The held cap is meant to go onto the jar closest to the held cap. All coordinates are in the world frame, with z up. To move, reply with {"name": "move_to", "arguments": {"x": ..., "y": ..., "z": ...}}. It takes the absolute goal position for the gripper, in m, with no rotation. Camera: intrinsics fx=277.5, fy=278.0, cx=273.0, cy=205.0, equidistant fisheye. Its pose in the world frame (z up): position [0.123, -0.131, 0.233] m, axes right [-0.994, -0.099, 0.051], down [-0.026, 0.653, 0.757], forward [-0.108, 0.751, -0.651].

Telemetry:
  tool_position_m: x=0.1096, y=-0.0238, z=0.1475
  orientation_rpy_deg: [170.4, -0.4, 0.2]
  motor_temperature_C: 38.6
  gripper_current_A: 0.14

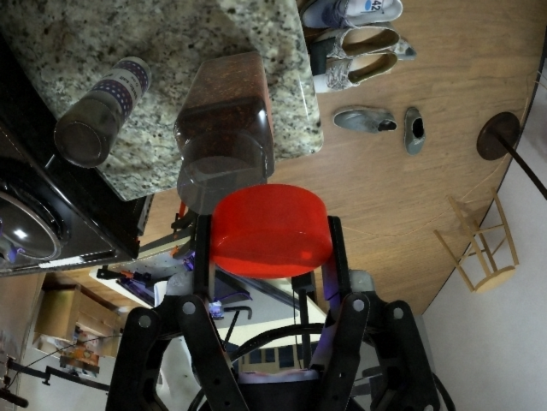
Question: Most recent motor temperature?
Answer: 38.6 C
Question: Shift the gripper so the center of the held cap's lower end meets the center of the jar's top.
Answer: {"name": "move_to", "arguments": {"x": 0.1347, "y": -0.0203, "z": 0.1277}}
